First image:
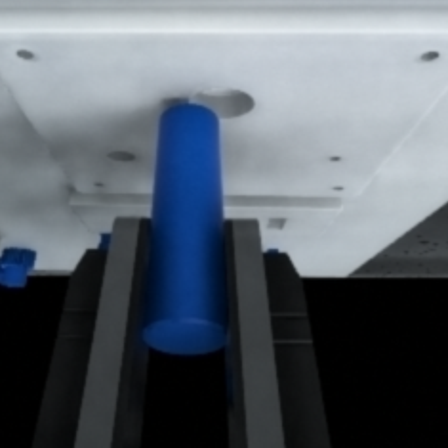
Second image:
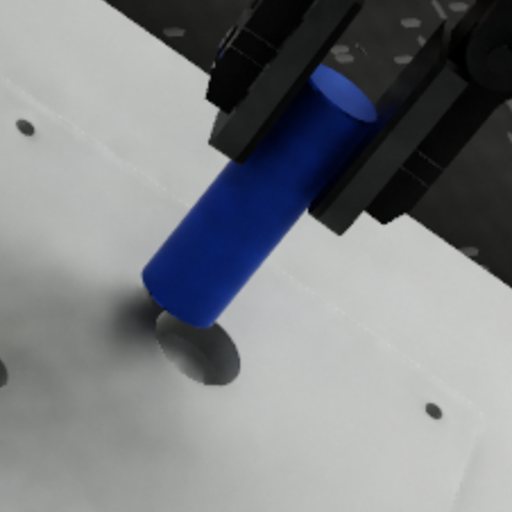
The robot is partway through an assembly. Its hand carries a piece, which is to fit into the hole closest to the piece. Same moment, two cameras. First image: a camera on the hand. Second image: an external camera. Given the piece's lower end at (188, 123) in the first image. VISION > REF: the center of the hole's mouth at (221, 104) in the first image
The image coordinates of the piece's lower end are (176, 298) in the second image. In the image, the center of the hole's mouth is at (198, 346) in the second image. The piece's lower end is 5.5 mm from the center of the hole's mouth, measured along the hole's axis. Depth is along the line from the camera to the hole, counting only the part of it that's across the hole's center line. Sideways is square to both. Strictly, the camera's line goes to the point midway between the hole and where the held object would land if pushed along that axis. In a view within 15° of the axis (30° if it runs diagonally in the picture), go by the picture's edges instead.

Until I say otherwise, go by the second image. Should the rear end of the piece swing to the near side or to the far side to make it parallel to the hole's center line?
Near side

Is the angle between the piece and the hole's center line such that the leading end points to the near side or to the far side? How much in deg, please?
Near side, 15 deg
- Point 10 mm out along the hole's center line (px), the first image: (222, 140)
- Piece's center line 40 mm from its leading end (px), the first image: (186, 285)
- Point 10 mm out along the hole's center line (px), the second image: (228, 312)
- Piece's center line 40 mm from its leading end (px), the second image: (311, 131)
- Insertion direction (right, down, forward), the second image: [-0.55, 0.58, 0.60]
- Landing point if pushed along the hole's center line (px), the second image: (160, 317)
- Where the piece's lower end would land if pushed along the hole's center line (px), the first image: (189, 103)
